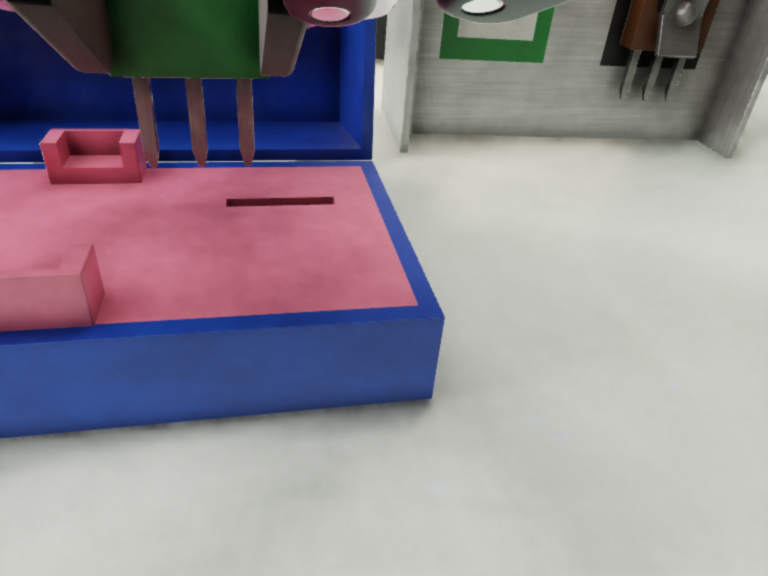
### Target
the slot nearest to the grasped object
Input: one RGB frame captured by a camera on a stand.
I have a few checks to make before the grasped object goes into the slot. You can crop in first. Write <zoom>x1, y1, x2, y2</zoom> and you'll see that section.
<zoom>0, 0, 410, 410</zoom>
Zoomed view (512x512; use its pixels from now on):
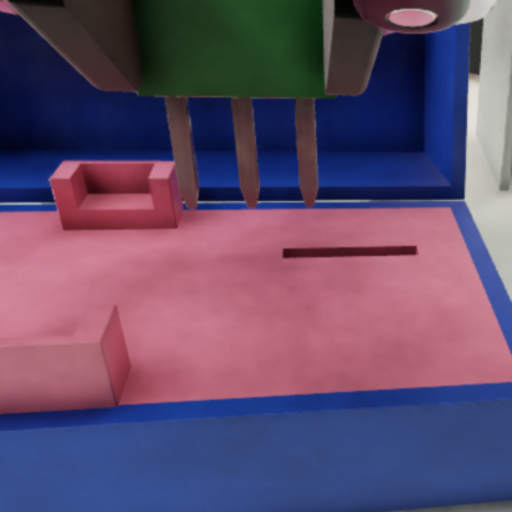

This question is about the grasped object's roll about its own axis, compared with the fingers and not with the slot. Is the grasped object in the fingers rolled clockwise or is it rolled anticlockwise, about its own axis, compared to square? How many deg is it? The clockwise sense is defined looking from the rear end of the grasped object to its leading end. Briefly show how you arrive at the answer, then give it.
Across its leading end, its midline runs from [187, 208] to [314, 206]
Square in the fingers, that would run from [187, 207] to [314, 206]
So it's rolled about 2° anticlockwise
Answer: Anticlockwise, 2°

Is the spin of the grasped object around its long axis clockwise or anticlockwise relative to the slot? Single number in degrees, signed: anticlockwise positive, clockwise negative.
+3

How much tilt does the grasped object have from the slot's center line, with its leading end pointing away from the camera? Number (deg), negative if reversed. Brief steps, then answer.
Leading end at [252, 207]
30 mm back along its center line: [234, 24]
If it were straight, that would be at [232, 24]
The difference has a component of 0.3 px further from the camera
At about 1.27 px/mm, that's 0.3 / 1.27 = 0.2 mm
Its rear end leans asin(0.2 / 30) = 0° that way
Answer: 0

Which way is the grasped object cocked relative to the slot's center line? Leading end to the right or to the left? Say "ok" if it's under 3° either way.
ok
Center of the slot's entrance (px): [351, 251]
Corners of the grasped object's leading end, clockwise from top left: [187, 206], [314, 204], [314, 208], [186, 210]
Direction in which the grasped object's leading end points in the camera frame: [-0.08, 0.83, 0.55]
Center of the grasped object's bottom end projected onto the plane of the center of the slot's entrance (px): [256, 248]
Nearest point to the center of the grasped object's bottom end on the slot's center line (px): [350, 211]
